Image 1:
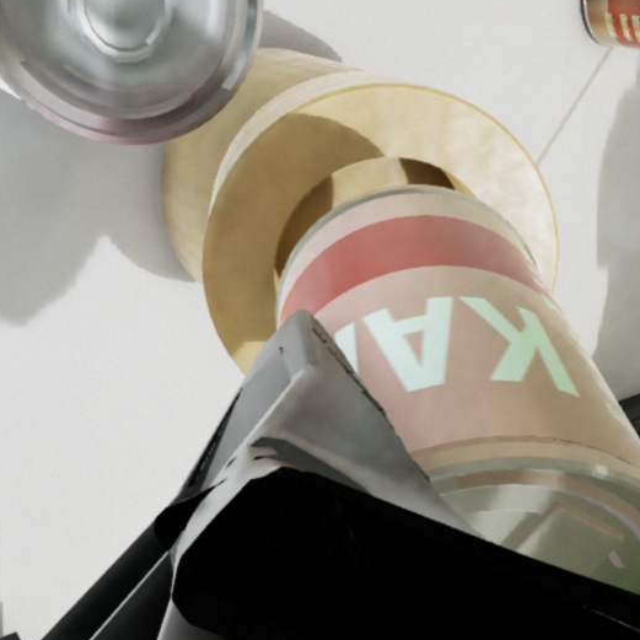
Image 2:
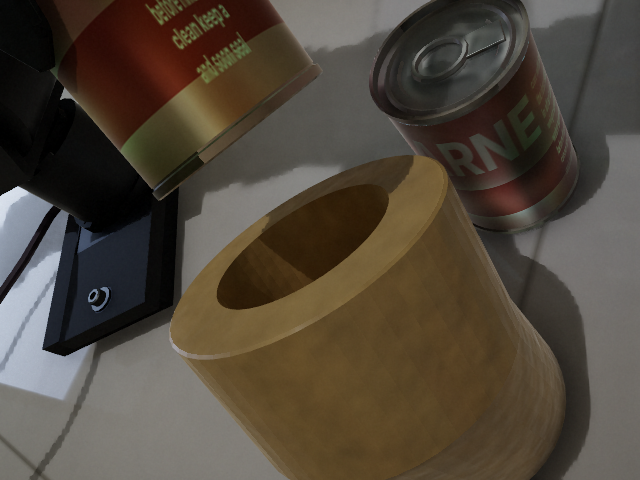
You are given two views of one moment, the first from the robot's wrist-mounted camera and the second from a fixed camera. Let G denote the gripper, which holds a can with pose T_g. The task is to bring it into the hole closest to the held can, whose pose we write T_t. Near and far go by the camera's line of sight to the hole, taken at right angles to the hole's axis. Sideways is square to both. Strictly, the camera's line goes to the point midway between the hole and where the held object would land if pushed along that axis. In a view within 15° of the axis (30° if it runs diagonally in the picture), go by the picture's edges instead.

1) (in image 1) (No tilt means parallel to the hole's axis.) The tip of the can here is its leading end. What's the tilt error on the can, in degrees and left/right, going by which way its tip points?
8° right

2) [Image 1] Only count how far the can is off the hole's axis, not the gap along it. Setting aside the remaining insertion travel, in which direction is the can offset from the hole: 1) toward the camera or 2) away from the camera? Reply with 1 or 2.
1

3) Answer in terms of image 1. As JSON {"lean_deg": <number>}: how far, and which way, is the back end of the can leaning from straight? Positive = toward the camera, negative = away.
{"lean_deg": -3}
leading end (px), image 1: (410, 312)
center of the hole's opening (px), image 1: (390, 273)
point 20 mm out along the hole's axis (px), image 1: (406, 299)
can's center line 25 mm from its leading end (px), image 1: (425, 378)
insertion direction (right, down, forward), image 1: [-0.23, -0.38, 0.90]
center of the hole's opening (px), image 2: (299, 241)
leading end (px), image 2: (241, 136)
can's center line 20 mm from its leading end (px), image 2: (191, 72)
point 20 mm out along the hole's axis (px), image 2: (261, 182)
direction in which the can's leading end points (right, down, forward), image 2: [0.60, 0.76, 0.24]
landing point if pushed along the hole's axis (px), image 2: (306, 235)
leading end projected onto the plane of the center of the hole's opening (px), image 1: (383, 265)

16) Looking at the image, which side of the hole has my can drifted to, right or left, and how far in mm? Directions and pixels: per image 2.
Right, 2 mm
